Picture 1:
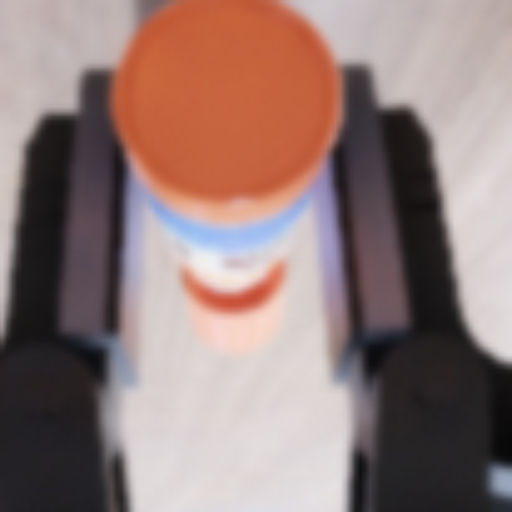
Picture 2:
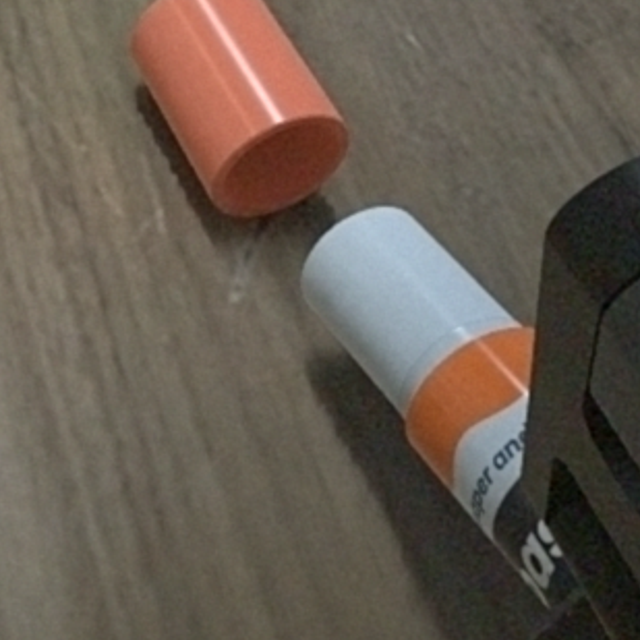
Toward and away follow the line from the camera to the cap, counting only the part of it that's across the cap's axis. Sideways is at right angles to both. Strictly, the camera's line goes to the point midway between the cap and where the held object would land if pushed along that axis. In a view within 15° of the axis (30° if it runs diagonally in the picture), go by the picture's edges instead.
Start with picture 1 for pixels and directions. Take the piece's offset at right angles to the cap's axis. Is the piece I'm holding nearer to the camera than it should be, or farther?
It's nearer than it should be.

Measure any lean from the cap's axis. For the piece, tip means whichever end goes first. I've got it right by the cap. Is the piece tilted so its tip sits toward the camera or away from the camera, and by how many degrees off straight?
Tip away from the camera, 14°
